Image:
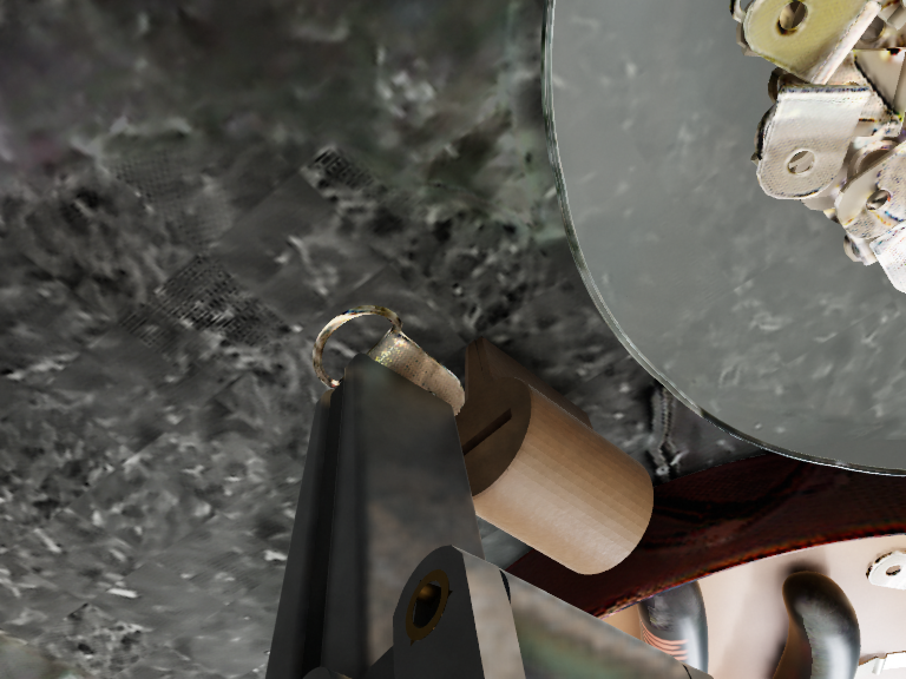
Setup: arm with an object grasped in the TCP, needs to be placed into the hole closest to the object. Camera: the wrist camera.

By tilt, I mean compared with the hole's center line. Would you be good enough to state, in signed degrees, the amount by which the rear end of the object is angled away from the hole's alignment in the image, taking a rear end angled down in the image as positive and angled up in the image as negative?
-5°
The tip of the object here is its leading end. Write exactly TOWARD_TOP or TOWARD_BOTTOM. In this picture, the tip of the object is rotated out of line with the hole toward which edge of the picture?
TOWARD_BOTTOM
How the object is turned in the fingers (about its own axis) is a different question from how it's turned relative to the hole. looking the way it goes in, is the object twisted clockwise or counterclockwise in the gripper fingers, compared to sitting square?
counterclockwise
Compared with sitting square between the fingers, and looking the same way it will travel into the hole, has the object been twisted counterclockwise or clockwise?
counterclockwise
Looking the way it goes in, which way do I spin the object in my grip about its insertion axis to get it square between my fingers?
Clockwise
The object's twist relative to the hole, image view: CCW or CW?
CCW
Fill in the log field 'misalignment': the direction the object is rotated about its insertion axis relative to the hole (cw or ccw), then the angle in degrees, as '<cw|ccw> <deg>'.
ccw 12
